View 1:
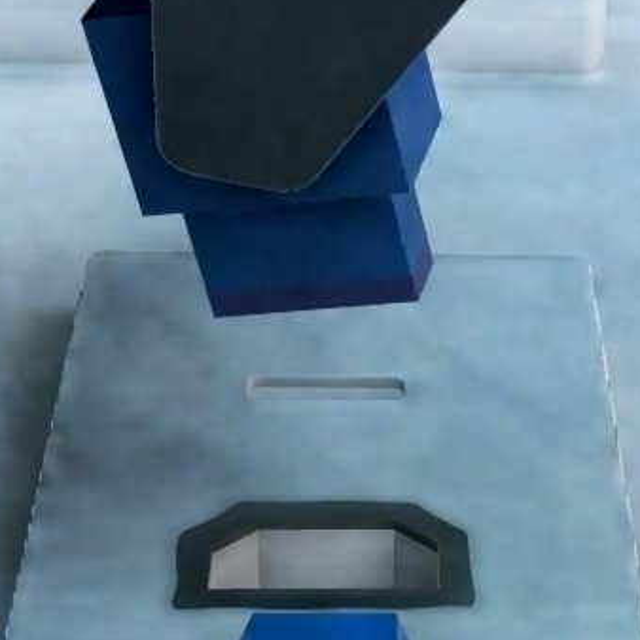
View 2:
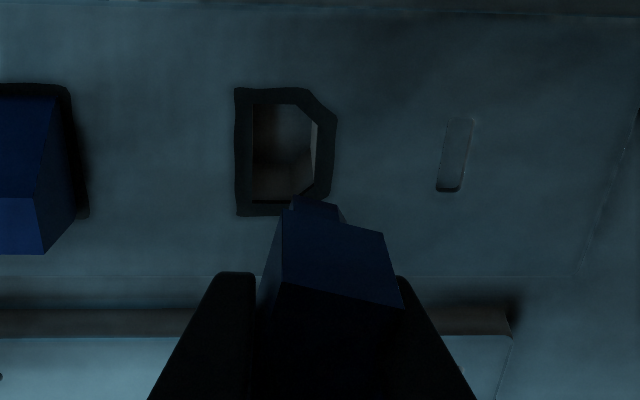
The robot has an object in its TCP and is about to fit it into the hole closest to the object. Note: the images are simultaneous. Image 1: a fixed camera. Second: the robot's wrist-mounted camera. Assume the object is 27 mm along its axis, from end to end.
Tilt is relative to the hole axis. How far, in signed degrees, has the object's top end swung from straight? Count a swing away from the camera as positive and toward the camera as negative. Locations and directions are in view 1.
-2°

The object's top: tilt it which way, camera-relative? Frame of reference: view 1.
Away from the camera.

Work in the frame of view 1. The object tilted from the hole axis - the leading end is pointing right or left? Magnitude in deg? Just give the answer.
14° right

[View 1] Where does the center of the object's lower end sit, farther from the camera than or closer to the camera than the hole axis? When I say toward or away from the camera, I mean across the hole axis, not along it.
farther

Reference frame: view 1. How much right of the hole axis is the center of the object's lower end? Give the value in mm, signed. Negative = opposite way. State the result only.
0.0
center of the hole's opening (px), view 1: (325, 553)
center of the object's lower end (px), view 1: (327, 283)
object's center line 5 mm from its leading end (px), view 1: (311, 228)
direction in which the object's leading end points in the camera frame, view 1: [0.17, 0.85, 0.50]
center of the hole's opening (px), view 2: (284, 156)
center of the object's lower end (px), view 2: (305, 258)
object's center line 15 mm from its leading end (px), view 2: (308, 321)
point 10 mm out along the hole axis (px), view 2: (286, 194)
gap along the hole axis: 23.8 mm
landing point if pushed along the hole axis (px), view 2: (297, 157)
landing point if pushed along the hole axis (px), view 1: (326, 539)
